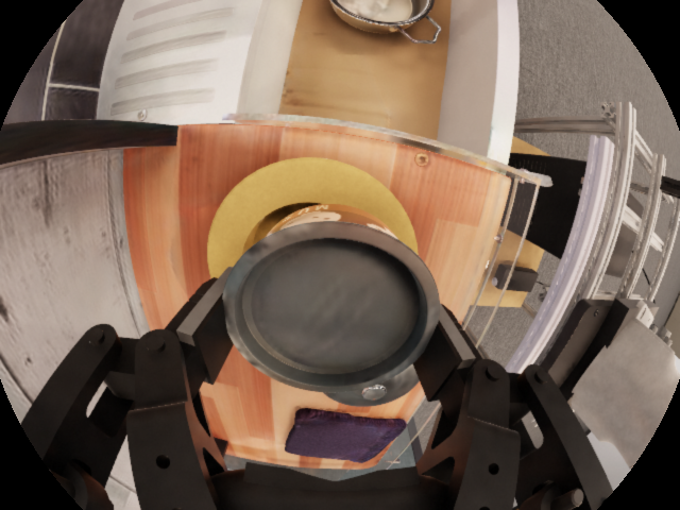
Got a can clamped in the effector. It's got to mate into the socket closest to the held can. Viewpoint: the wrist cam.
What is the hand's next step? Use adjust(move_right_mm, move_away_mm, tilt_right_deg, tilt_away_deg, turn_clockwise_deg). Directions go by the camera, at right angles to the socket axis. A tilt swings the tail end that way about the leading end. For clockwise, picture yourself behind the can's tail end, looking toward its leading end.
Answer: adjust(-9.5, 5.9, 0, -3, 0)
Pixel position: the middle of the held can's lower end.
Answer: [331, 278]
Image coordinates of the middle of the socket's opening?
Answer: [309, 273]
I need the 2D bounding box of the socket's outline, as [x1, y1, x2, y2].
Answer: [241, 202, 379, 328]
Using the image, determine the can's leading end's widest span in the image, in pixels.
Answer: 150 px
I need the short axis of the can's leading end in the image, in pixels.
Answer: 131 px
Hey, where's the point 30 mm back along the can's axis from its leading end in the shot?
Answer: [330, 329]
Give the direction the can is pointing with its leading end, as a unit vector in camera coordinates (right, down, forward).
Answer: [-0.02, -0.42, 0.91]
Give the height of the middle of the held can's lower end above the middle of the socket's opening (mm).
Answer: 14.8 mm
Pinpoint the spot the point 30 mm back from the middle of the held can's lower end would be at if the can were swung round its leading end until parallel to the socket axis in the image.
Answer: [330, 325]
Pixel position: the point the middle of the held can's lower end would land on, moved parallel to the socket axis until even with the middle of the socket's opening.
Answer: [331, 263]
